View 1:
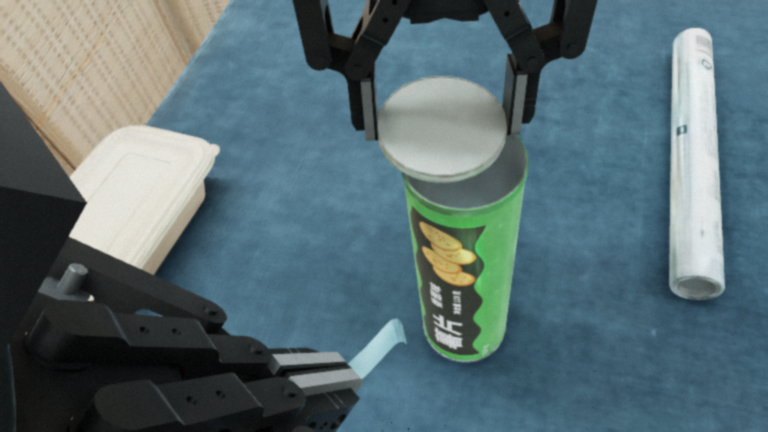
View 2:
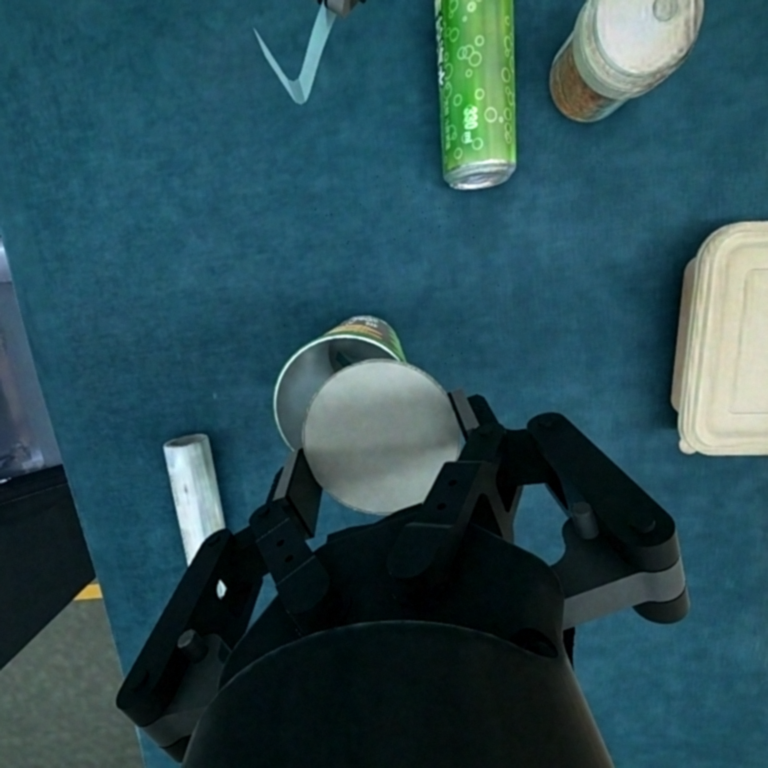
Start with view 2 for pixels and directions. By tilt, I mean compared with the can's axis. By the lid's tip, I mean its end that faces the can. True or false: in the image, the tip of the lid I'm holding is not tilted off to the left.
True
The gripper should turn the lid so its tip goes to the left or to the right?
So the tip goes to the left.
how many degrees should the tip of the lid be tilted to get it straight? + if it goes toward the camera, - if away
+2°
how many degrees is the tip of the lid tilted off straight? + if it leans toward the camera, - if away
-2°
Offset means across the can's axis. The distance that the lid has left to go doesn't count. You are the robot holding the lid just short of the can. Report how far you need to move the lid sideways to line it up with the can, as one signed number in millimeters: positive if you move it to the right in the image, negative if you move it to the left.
-17.9 mm
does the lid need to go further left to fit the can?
yes
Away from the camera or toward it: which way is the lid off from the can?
away
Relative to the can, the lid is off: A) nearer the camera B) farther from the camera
B
